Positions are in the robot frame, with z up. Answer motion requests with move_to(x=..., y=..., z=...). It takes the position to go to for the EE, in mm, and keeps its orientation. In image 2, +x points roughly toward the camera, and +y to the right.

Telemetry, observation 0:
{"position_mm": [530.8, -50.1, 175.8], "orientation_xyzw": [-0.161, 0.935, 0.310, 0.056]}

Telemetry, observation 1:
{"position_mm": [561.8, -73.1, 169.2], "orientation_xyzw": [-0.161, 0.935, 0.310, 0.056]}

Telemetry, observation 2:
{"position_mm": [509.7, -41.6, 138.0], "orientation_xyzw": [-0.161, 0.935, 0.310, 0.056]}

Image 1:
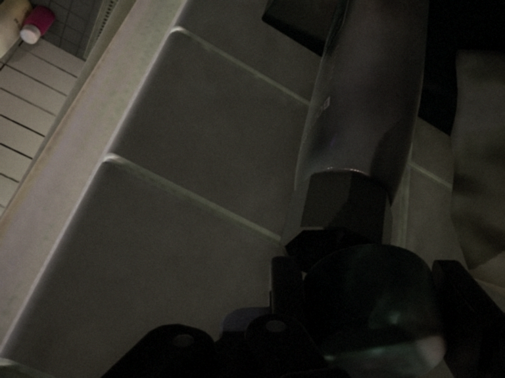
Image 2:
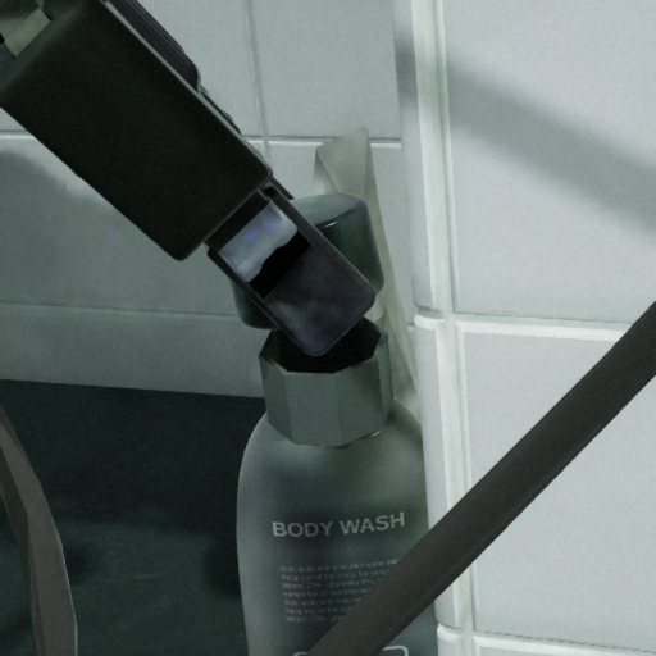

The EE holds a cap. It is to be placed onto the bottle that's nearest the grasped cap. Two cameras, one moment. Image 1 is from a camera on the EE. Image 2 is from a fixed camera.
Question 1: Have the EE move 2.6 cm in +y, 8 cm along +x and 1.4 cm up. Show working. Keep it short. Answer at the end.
Now at [509.7, -41.6, 138.0]
Move by [80.0, 26.0, 14.0]
x: 509.7 + 80.0 = 589.7
y: -41.6 + 26.0 = -15.6
z: 138.0 + 14.0 = 152.0
So: move_to(x=589.7, y=-15.6, z=152.0)
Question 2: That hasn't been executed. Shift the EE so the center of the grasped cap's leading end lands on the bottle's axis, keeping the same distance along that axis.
move_to(x=518.8, y=-38.8, z=138.0)
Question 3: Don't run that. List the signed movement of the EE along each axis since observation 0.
[-21.1, 8.5, -37.8]
